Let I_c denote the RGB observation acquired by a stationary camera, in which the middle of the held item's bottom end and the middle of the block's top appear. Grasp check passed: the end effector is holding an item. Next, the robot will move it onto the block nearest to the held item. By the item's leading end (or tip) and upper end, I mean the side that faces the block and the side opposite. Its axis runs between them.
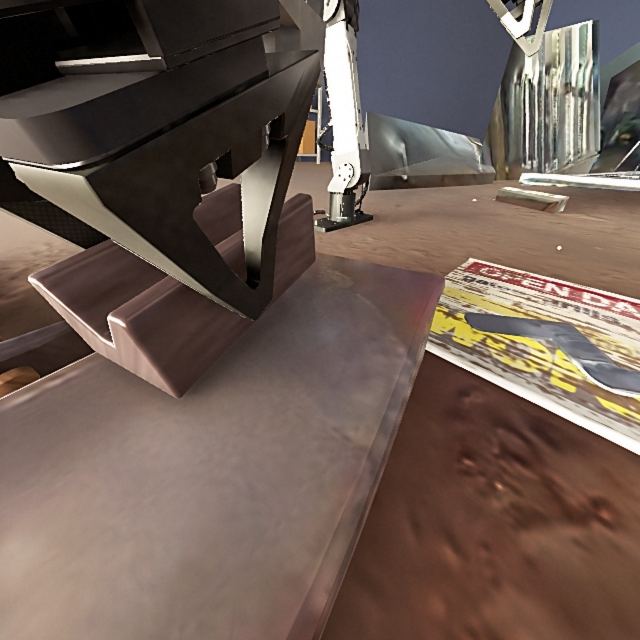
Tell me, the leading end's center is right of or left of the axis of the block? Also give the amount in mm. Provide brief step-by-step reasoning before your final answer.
Leading end at (223, 299), block at (280, 327)
Gap along the axis ≈ 11.5 mm
Pushed straight on, it lands at (227, 319)
Its miss has a component of 52.4 px left
Scale that way ≈ 2.01 px/mm
Offset = 52.4 / 2.01 = 26.1 mm
Answer: left, 26.1 mm
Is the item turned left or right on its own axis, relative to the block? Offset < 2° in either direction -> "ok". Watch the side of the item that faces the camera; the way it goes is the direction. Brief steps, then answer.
Across its leading end, its midline runs from (133, 374) to (279, 252)
Matched to the block, that would run from (133, 374) to (280, 252)
So it's rolled about 0°
Answer: ok
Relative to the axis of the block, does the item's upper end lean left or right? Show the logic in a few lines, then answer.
Leading end at (223, 299)
10 mm back along its center line: (217, 283)
If it were straight, that would be at (220, 281)
The difference has a component of 2.6 px left
At about 2.21 px/mm, that's 2.6 / 2.21 = 1.2 mm
Its upper end leans asin(1.2 / 10) = 7° that way, so its leading end points right
Answer: left
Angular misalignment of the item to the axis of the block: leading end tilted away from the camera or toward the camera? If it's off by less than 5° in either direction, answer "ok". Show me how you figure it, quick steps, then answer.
If it were straight, the item would be seen about 63° from end-on
It's seen about 54° from end-on
Its upper end leans 63 - 54 = 9° toward the camera, so its leading end points away from the camera
Answer: away
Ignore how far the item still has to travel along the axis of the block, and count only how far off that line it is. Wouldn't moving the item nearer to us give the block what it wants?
Yes
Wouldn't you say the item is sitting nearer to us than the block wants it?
No
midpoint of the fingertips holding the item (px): (211, 291)
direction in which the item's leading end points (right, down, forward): [0.04, 0.72, 0.69]
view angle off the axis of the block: 56°
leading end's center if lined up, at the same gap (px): (279, 307)
